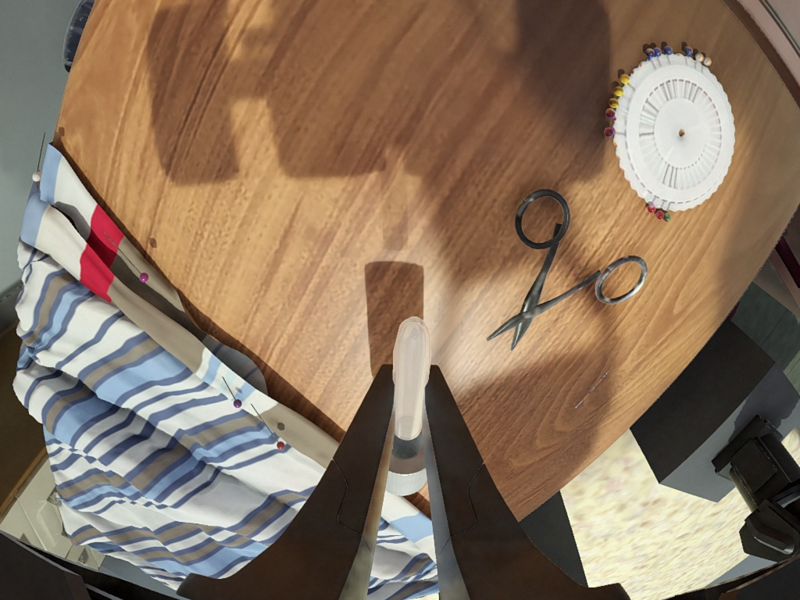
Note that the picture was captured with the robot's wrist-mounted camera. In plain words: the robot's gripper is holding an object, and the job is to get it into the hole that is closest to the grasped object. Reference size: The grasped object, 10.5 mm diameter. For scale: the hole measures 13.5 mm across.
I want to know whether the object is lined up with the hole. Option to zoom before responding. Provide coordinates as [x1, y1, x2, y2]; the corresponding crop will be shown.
[340, 360, 450, 470]
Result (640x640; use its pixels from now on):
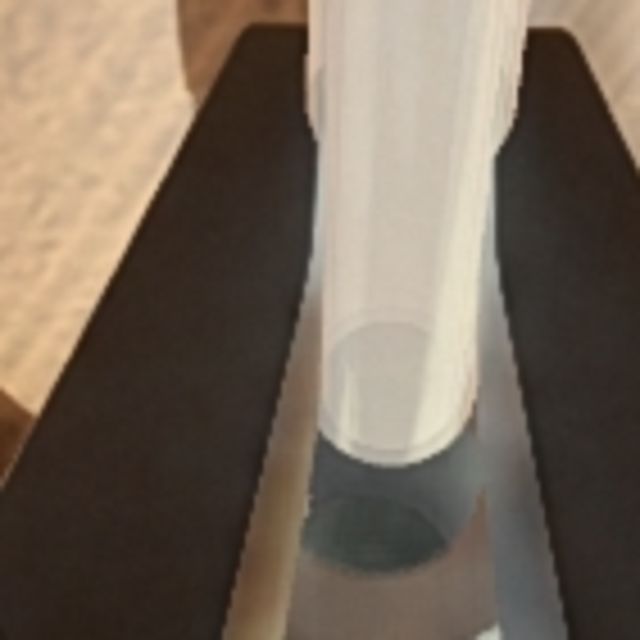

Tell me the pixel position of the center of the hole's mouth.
[375, 473]

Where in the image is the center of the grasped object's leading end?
[390, 384]

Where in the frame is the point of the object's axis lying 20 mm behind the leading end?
[399, 268]

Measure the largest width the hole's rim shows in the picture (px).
212

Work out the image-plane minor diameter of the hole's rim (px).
198

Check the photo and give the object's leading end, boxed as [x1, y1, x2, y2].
[305, 306, 475, 464]

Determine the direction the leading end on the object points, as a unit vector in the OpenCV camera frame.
[-0.01, 0.60, 0.80]

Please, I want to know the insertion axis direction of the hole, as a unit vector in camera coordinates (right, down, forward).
[-0.02, 0.61, 0.79]

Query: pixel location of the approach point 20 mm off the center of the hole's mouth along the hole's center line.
[384, 370]

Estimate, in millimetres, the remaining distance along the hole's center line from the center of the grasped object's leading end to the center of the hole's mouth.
7.6 mm

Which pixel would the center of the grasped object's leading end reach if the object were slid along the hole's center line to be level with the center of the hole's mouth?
[386, 422]

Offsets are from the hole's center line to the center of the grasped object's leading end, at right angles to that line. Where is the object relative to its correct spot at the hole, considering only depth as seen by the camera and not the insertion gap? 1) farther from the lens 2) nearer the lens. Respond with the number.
1

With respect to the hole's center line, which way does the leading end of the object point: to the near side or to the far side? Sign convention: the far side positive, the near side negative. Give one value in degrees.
1
